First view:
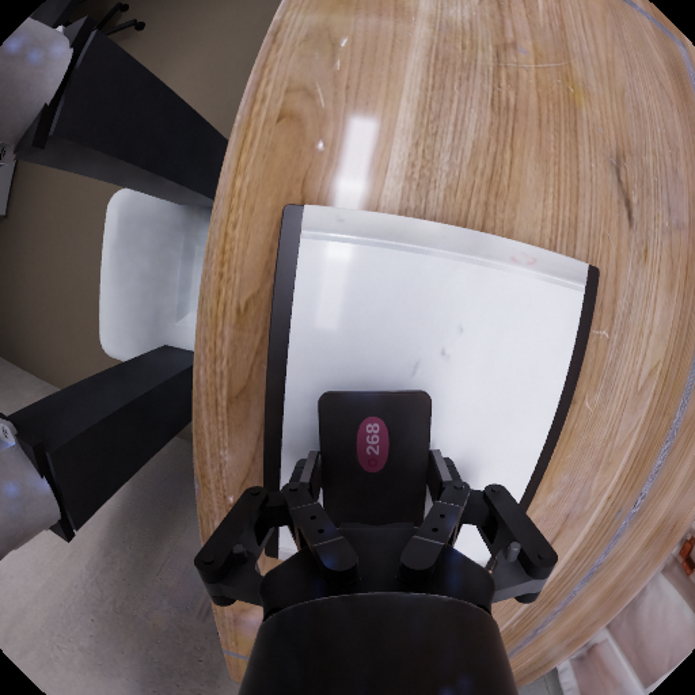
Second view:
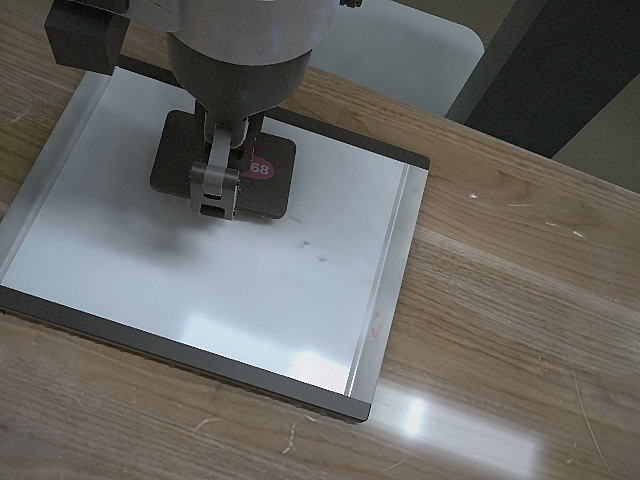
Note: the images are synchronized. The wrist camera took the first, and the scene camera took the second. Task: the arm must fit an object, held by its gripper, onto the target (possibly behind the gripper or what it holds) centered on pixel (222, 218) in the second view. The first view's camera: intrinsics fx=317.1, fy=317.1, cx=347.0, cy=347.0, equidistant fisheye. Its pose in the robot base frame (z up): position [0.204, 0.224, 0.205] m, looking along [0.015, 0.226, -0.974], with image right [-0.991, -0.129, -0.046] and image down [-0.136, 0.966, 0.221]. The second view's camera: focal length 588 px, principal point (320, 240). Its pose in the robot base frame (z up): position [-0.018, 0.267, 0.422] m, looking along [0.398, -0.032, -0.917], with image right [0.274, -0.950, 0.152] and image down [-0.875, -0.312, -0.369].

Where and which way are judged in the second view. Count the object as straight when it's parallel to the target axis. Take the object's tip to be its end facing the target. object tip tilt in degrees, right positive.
-7

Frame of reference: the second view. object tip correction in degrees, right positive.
7

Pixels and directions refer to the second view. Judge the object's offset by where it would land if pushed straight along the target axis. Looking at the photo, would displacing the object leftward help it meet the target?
Yes

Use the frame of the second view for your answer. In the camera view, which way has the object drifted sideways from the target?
To the right

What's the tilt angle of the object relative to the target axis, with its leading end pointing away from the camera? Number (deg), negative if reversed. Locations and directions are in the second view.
1

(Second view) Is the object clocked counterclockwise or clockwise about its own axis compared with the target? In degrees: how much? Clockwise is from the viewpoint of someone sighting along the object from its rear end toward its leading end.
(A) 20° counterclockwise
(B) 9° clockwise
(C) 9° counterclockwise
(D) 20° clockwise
C

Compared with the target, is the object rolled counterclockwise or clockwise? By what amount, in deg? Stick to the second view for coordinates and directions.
Counterclockwise, 9°

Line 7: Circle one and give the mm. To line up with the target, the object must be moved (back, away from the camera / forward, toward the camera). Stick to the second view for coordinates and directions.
Forward, toward the camera, 34 mm

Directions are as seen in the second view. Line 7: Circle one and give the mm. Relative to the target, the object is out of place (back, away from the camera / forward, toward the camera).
Back, away from the camera, 34 mm
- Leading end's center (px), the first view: (374, 465)
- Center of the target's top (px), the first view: (424, 445)
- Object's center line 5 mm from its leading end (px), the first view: (374, 469)
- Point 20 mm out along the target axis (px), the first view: (430, 461)
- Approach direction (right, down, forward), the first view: [0.05, -0.22, 0.97]
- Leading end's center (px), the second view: (225, 166)
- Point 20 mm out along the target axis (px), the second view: (221, 206)
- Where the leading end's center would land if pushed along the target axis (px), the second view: (225, 176)
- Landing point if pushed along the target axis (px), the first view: (373, 452)

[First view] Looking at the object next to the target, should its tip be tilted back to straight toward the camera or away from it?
Its tip should be tilted back toward the camera.

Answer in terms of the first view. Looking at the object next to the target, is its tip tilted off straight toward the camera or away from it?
Its tip is tilted off away from the camera.
